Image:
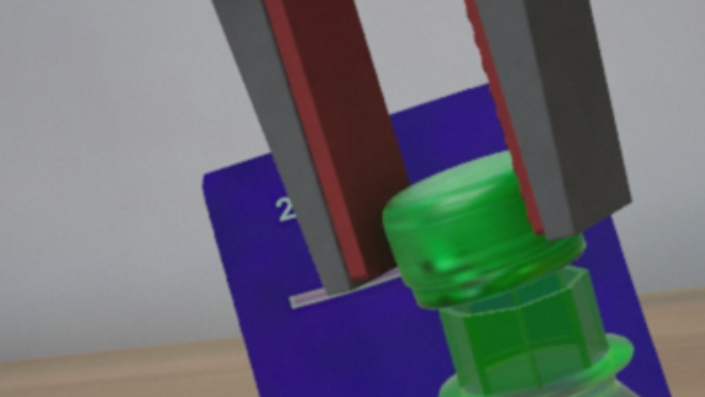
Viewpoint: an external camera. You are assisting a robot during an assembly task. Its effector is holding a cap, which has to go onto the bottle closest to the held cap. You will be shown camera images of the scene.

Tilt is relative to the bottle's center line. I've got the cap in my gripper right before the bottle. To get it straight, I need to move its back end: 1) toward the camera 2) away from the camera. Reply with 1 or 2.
1

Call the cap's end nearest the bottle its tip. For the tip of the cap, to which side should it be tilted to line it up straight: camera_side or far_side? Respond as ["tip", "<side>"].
["tip", "far_side"]

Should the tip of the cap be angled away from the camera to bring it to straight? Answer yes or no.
yes

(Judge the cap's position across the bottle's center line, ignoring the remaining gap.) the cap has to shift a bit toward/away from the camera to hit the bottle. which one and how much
away, 3 mm

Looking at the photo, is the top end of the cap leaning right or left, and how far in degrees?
Left, 4°

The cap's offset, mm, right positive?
-1 mm
